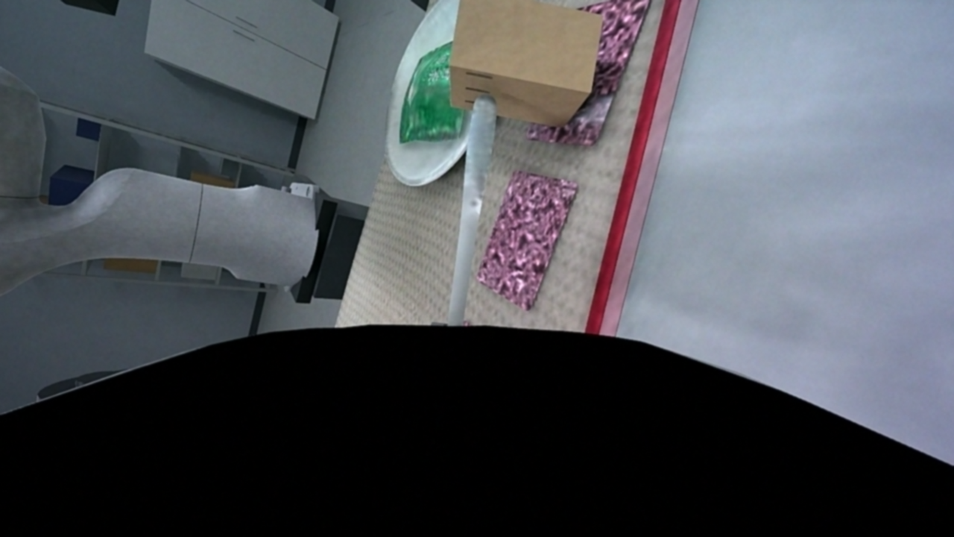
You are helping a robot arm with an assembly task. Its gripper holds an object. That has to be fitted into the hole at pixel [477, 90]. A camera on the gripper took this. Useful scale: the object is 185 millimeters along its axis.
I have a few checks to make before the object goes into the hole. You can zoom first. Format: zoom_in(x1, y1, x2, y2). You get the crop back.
zoom_in(400, 40, 560, 200)
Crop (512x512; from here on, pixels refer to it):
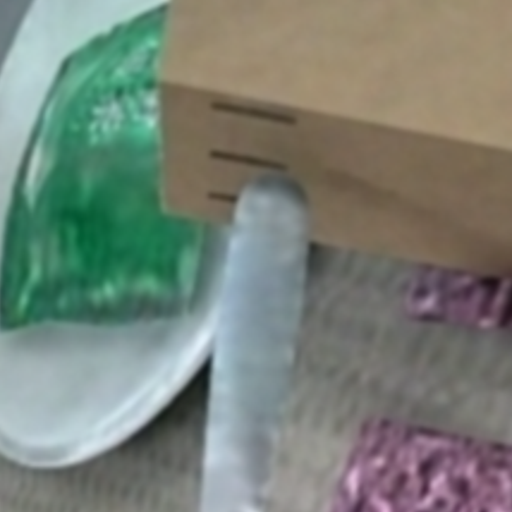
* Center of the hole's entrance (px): (248, 160)
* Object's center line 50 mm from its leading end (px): (243, 426)
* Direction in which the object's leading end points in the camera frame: [0.12, -0.94, 0.33]
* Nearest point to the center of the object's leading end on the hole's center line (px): (243, 192)
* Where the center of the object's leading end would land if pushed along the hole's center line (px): (284, 141)

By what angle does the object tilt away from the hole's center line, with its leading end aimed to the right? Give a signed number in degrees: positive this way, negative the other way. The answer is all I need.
-1

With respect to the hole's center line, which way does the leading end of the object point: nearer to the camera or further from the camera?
Further

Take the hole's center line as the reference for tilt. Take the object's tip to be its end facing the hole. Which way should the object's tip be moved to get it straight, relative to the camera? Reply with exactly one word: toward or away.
toward

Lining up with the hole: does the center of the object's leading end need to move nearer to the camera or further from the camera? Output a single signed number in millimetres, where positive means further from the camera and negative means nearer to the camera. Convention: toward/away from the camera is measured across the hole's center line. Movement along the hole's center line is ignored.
8.3

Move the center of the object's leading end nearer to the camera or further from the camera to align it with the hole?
Further
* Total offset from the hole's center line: 10.0 mm
